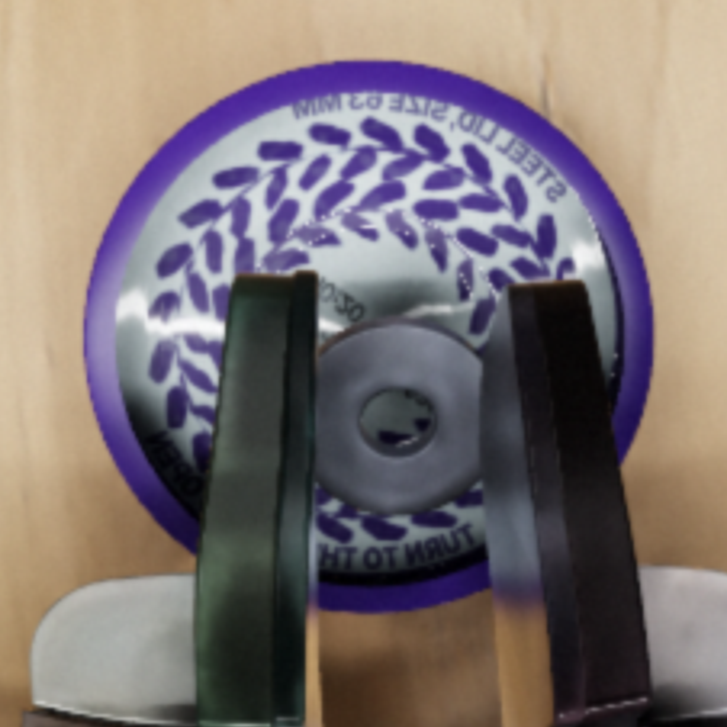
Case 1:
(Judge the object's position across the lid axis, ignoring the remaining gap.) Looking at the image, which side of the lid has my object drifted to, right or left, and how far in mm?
Right, 1.2 mm
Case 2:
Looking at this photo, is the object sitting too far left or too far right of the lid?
It's sitting too far right.
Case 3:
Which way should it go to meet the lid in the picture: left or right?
Left
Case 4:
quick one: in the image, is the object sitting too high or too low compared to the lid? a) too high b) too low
b
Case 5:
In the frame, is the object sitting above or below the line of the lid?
Below
